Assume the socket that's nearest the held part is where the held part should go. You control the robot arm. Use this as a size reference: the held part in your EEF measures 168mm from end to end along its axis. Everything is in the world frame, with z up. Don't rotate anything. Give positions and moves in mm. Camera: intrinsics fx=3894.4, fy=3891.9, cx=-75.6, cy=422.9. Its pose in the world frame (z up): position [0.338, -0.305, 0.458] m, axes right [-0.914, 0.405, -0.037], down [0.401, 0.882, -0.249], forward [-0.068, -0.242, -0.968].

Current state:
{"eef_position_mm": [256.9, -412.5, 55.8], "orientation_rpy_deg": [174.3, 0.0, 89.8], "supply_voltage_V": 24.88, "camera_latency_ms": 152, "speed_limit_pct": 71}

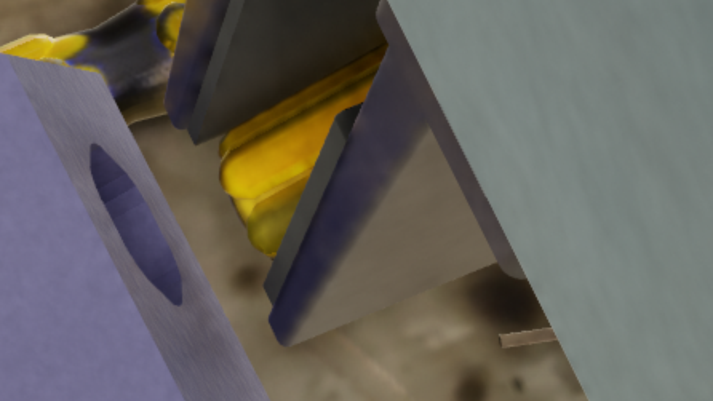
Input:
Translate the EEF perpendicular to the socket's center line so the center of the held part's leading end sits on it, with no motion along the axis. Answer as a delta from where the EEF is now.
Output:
[3.8, -2.3, 9.8]
